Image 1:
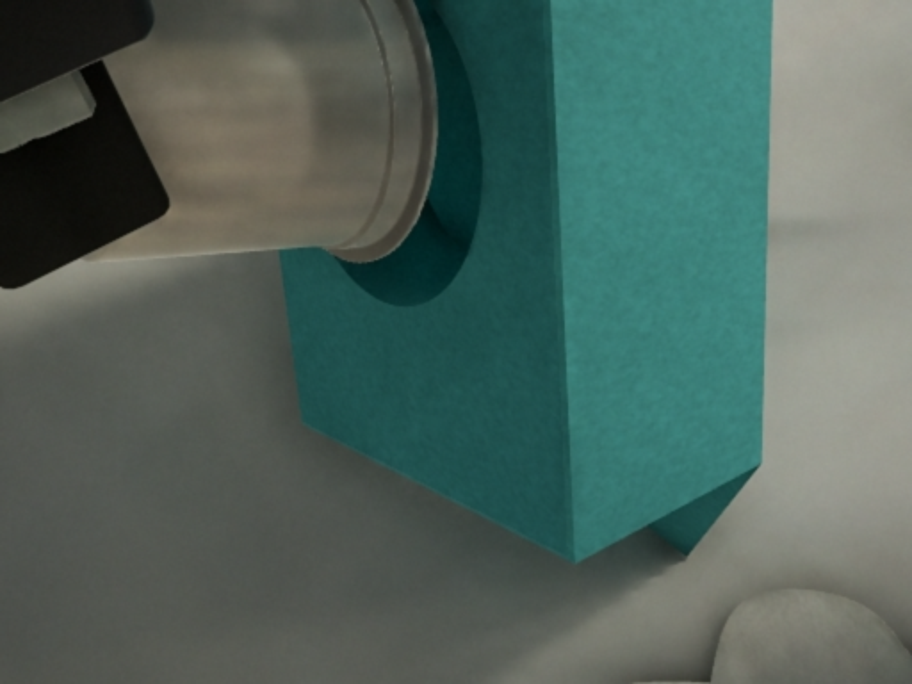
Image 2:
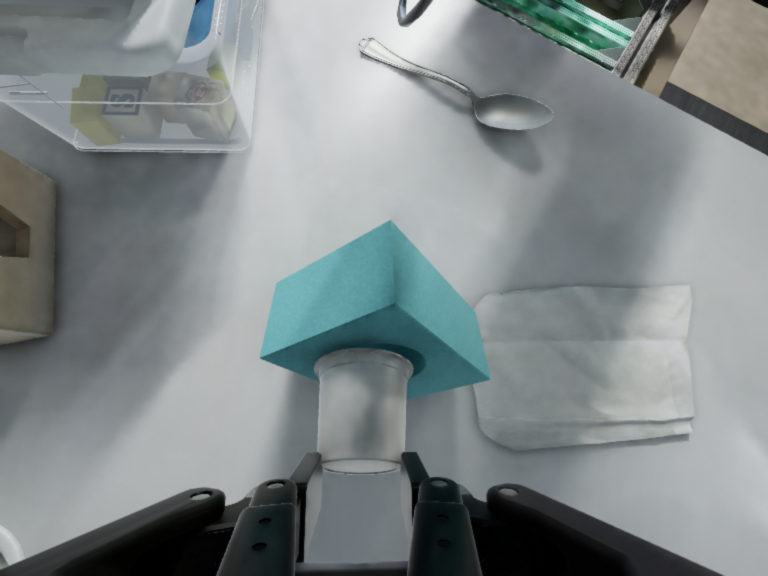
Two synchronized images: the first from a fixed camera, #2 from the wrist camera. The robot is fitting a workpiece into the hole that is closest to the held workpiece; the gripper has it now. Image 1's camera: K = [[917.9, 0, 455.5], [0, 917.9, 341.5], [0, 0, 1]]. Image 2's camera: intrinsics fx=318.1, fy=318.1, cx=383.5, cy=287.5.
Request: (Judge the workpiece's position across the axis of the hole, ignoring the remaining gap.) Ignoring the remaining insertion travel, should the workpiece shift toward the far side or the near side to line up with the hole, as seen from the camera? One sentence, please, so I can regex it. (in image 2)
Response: It should shift toward the far side.
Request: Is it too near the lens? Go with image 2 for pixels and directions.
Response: Yes
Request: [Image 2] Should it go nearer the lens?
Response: No
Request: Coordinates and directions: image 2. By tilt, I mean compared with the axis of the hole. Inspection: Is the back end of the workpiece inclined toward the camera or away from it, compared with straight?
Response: The back end is inclined 2° toward the camera.
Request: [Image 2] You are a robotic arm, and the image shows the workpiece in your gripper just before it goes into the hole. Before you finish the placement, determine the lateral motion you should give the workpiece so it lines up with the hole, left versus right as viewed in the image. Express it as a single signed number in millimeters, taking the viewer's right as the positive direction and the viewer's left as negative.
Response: +5.9 mm
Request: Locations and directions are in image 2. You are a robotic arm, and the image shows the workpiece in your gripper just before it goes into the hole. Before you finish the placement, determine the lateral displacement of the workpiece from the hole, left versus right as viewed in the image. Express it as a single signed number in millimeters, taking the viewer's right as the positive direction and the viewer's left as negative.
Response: -5.9 mm
